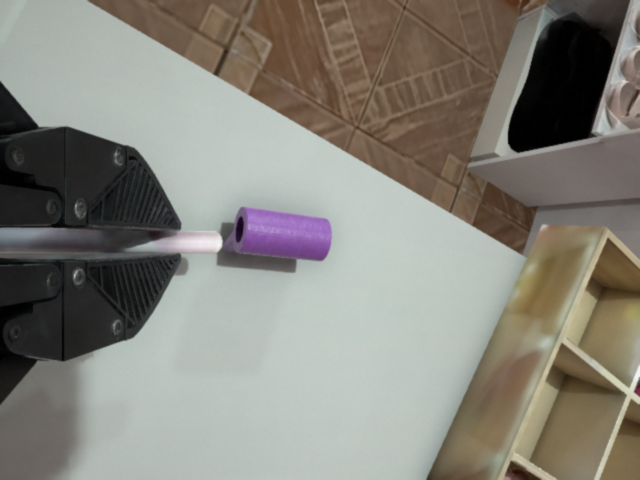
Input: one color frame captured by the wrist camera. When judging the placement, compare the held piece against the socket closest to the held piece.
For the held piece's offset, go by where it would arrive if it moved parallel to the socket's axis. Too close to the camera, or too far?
Too close.
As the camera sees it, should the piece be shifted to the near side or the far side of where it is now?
the far side
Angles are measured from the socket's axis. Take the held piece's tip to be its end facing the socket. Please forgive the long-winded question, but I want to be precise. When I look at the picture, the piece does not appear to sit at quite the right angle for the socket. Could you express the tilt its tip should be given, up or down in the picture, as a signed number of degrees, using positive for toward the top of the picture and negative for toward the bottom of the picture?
-6°
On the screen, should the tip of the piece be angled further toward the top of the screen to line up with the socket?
No
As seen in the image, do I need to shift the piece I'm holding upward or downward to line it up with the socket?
upward
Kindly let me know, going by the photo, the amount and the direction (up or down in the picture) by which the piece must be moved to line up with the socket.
Up, 6.4 mm
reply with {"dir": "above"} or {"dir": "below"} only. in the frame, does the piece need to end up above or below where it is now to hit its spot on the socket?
{"dir": "above"}
